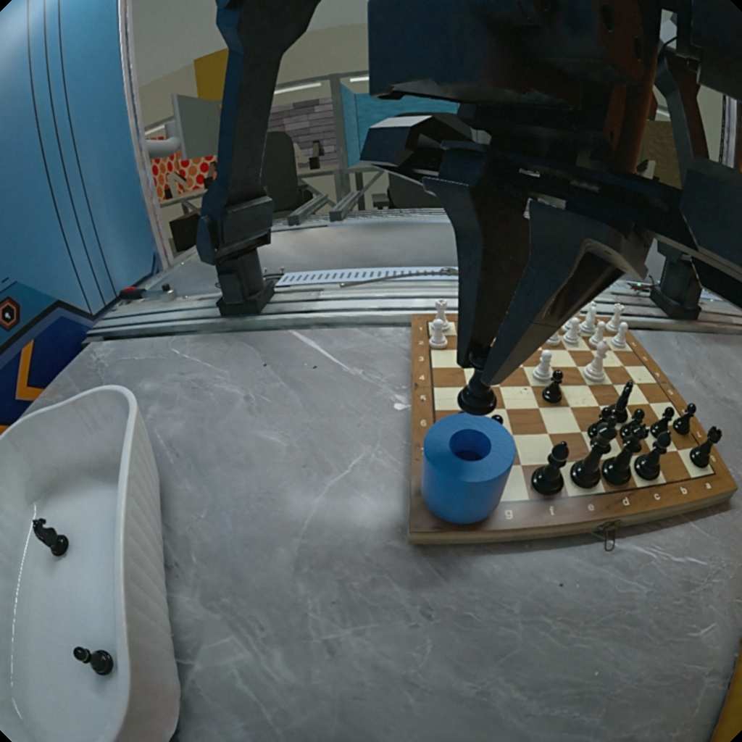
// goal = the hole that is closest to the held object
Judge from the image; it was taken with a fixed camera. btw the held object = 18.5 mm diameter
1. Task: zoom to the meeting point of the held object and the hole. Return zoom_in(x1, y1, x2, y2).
zoom_in(390, 290, 580, 480)
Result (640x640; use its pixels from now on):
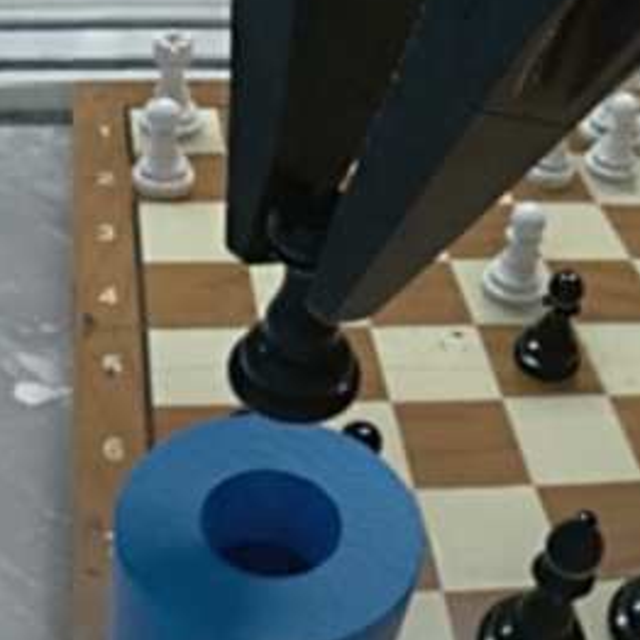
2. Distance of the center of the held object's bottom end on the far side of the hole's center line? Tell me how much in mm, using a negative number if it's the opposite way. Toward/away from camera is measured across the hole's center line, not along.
3.0
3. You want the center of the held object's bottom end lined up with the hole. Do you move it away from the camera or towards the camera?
Towards
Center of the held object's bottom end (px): (293, 382)
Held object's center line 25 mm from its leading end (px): (314, 228)
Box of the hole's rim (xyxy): [199, 469, 342, 577]
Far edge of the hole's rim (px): (280, 470)
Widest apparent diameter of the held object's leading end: 135 px
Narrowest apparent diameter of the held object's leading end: 90 px
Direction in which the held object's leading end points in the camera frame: [0.07, 0.80, 0.59]
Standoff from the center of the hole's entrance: 24.7 mm
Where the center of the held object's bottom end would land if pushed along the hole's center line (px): (273, 506)
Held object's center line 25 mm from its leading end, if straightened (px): (313, 228)
